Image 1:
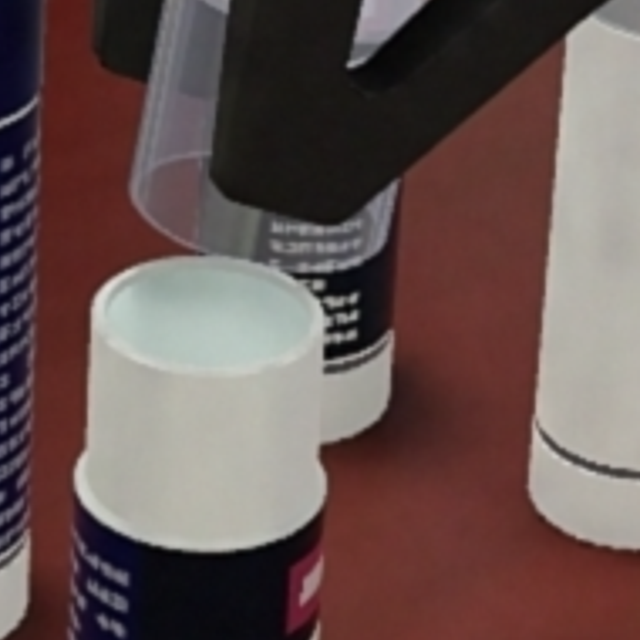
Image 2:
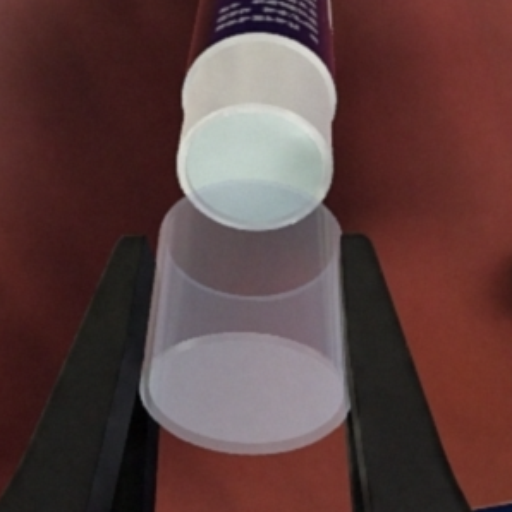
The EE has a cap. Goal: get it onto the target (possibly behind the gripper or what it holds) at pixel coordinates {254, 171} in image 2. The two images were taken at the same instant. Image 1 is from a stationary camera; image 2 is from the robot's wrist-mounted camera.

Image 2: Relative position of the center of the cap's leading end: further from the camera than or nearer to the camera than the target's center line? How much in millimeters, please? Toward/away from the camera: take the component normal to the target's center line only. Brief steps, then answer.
Image 2: leading end at [250, 243], target at [254, 171]
Image 1: leading end at [258, 210], target at [209, 312]
Let g be the gap along the axis, d the offset away from image 2's camera, and s the offset to the right in image 2
s ≈ 0.2 mm
In image 2 it looks 9.9 mm out along the axis: 0.58 g + 0.81 d = 9.9
In image 1 it looks 10.0 mm out along the axis: 0.86 g + 0.18 d + 0.48 s = 10.0
Solving: g = 10.5 mm, d = 4.7 mm
=> further, 4.7 mm
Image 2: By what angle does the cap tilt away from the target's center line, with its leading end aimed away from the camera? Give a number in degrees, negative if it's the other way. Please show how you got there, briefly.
If it were straight, the cap would be seen about 40° from end-on
It's seen about 48° from end-on
Its back end leans 48 - 40 = 8° further from the camera, so its leading end points nearer to the camera
=> -8
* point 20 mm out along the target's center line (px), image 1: [217, 131]
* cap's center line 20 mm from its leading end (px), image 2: [246, 367]
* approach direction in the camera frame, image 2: [0.09, -0.53, 0.84]
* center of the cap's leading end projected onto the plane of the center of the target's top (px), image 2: [253, 196]
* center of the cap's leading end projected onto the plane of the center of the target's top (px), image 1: [253, 305]
